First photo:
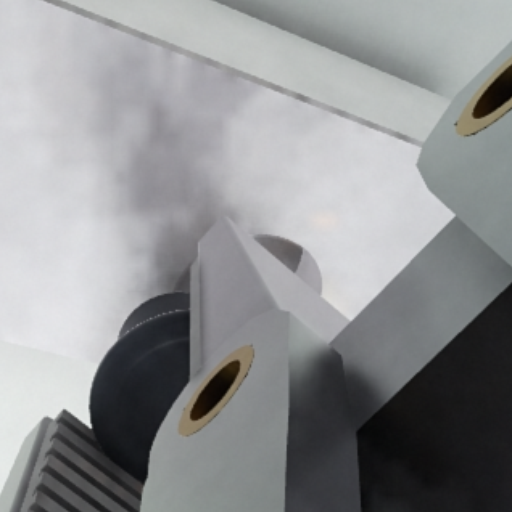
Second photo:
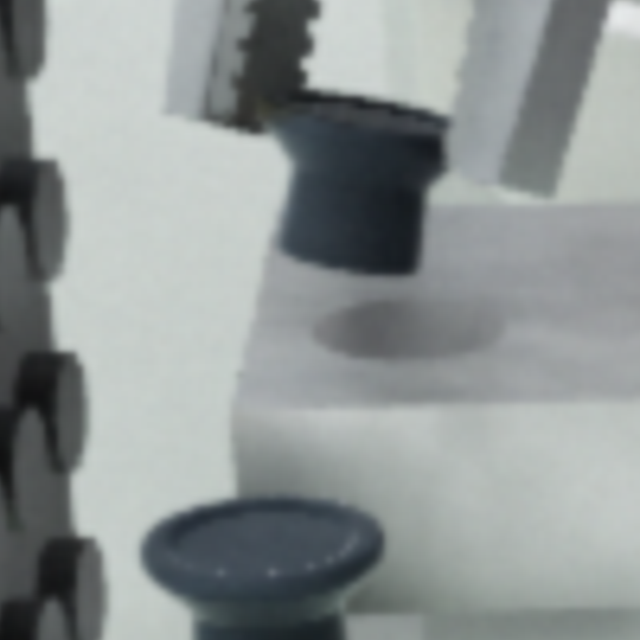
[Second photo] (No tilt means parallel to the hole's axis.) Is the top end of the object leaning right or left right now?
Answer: Right
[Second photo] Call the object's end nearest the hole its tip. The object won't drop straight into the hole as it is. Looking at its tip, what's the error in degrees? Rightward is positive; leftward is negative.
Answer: -12°
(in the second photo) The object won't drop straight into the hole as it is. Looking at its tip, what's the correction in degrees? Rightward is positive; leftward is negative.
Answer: +12°
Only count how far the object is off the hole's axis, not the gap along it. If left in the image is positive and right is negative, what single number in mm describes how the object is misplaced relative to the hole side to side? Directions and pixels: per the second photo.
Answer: +6 mm
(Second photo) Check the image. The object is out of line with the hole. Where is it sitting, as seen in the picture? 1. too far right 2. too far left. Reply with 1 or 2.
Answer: 2
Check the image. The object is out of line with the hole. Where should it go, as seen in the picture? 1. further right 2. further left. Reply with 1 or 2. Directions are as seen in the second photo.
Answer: 1
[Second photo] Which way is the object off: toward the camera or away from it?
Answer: Away from the camera, 9 mm.
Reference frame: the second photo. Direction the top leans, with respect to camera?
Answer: Away from the camera.
